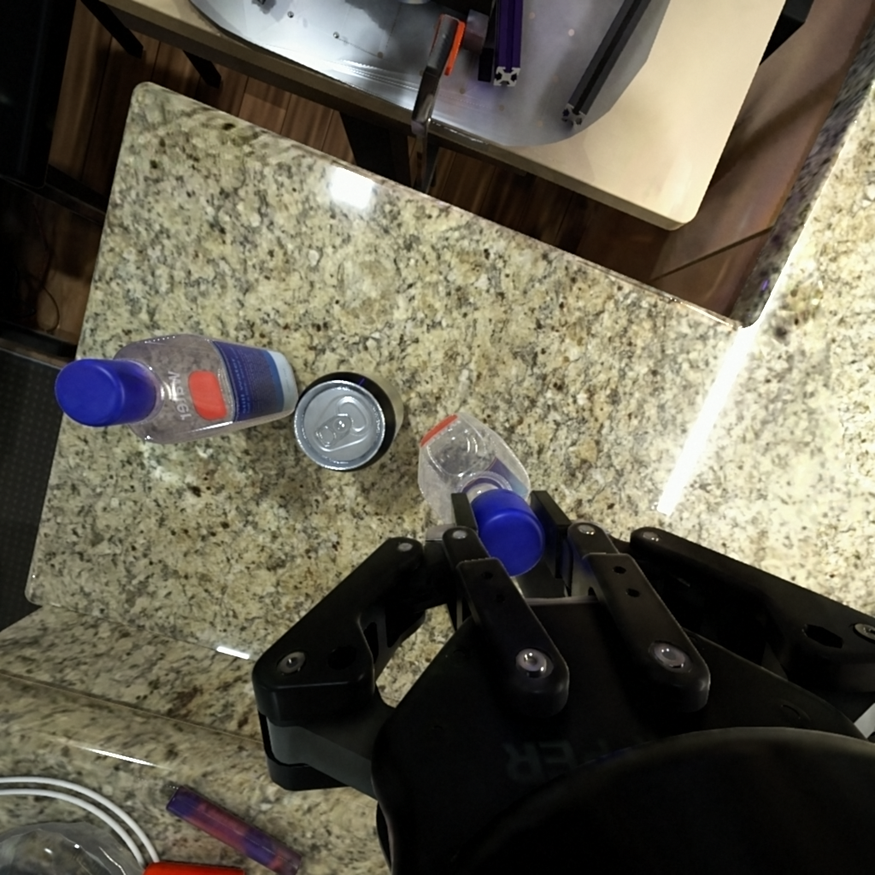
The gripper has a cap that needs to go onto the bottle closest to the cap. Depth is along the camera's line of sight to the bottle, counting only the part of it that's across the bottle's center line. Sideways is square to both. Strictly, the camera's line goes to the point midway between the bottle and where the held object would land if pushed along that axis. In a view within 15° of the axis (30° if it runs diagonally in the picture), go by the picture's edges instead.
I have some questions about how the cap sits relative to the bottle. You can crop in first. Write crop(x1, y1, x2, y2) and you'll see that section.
crop(440, 480, 560, 600)
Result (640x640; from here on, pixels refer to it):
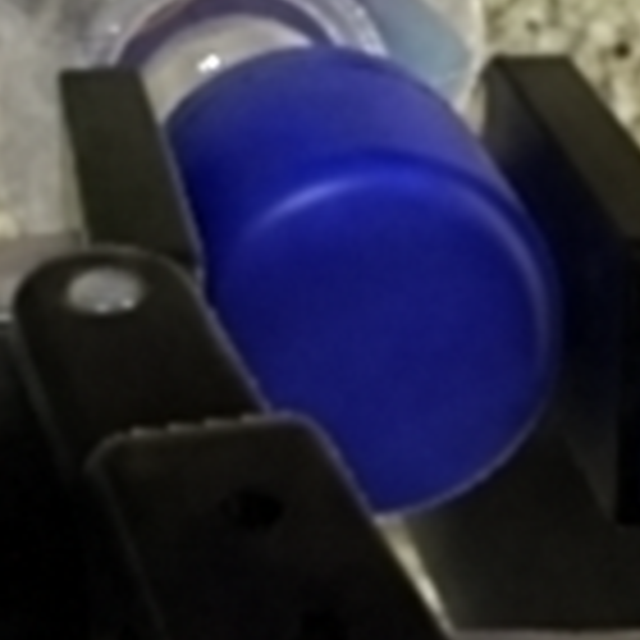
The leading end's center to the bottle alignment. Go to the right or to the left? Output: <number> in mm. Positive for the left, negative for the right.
2.0
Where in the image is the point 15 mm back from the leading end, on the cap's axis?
(347, 298)
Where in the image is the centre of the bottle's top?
(264, 179)
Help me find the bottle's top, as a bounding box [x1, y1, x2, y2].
[126, 45, 401, 309]
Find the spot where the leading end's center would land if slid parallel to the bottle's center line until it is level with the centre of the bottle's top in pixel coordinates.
(281, 164)
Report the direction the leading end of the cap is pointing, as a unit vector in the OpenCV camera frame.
[-0.05, -0.22, 0.97]
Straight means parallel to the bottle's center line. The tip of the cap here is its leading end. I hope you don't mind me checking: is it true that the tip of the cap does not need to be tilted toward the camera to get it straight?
Yes
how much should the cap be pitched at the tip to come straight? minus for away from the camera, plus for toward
-4°
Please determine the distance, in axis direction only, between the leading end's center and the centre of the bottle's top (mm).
11.8
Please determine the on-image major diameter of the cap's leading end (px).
362
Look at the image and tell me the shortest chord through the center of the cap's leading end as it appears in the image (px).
329
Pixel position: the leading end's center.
(307, 213)
